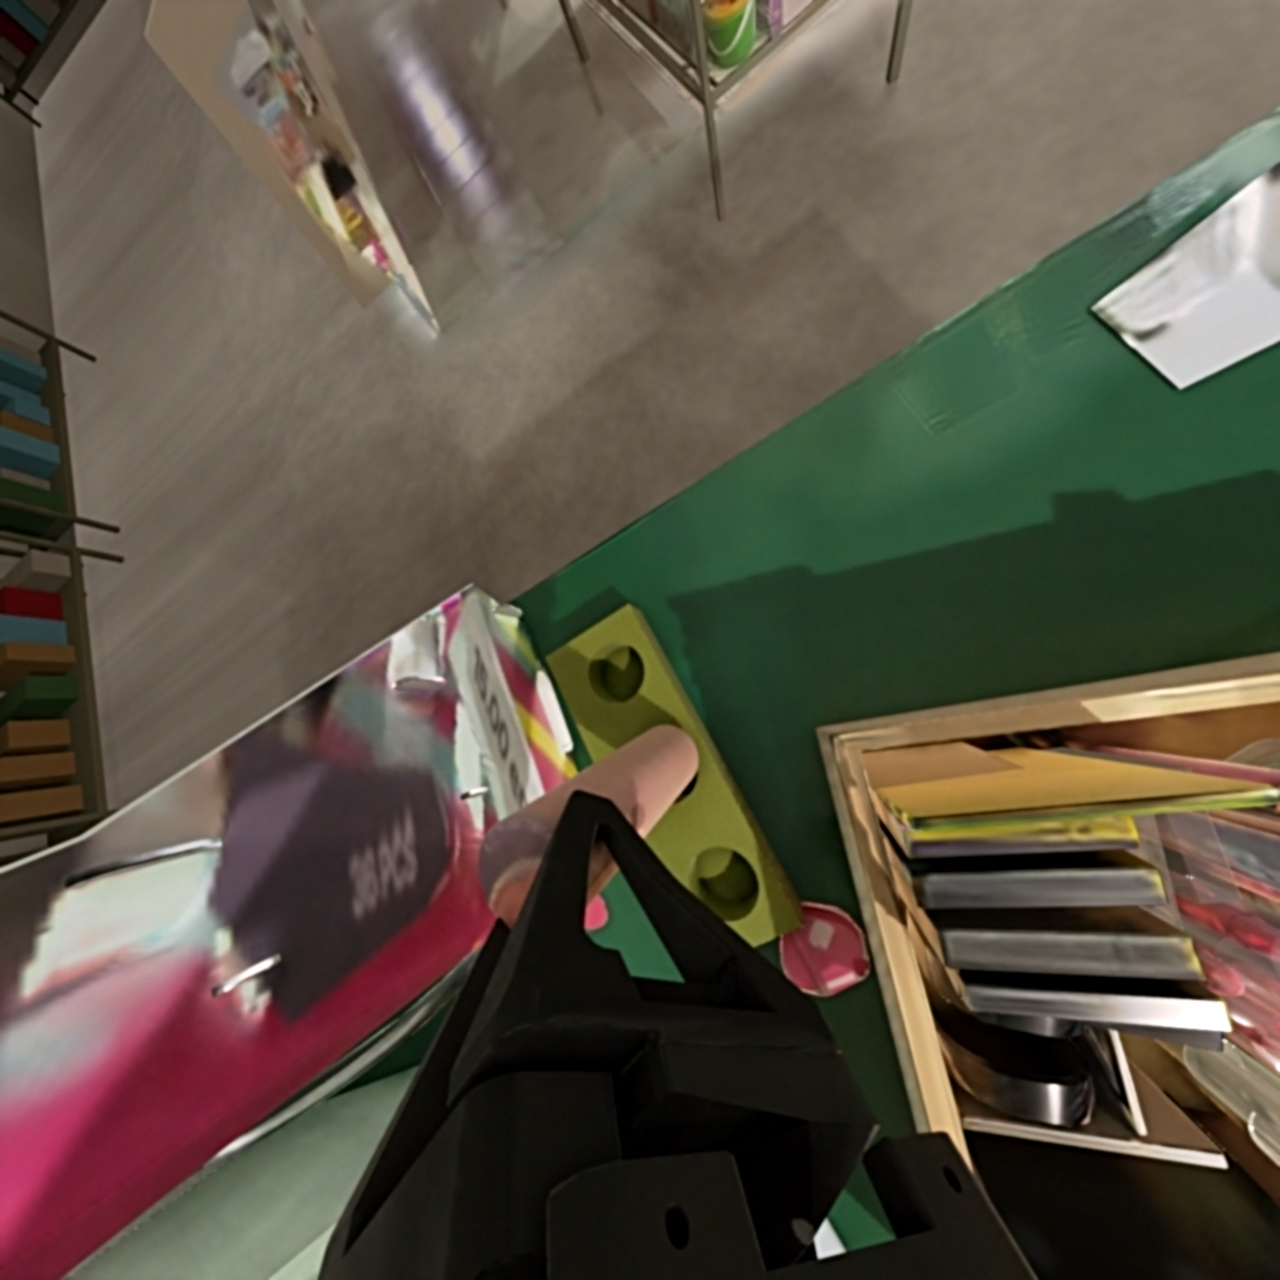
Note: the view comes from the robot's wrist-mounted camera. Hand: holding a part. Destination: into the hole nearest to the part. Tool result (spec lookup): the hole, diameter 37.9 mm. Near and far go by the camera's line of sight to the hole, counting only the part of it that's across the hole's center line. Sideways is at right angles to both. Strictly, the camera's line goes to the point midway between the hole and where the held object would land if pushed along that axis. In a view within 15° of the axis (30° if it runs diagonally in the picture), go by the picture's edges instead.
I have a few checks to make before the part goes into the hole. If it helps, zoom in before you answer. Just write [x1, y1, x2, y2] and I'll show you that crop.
[570, 620, 760, 810]
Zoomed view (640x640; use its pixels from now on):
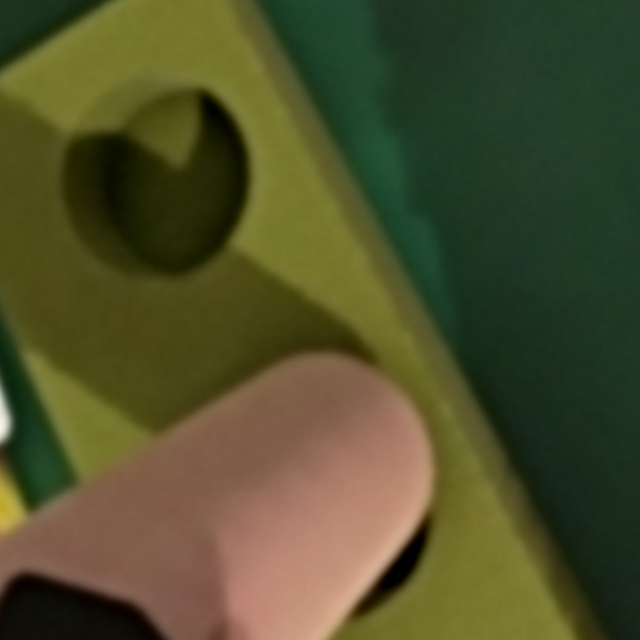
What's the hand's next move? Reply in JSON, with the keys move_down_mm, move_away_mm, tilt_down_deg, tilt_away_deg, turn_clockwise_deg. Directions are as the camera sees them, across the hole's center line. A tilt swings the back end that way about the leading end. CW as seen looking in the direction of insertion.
{"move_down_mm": 6.2, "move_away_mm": 8.2, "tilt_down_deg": -5, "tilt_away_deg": -8, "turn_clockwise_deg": 0}
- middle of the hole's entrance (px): (321, 506)
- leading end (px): (331, 457)
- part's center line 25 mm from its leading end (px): (279, 502)
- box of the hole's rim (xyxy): [218, 395, 428, 620]
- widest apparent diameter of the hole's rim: 228 px
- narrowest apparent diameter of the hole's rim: 207 px
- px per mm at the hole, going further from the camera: 5.5
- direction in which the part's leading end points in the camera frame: [0.38, -0.02, 0.92]
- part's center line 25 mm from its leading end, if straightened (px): (289, 479)
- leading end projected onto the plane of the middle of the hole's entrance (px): (342, 451)
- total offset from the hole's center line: 0.0103 m
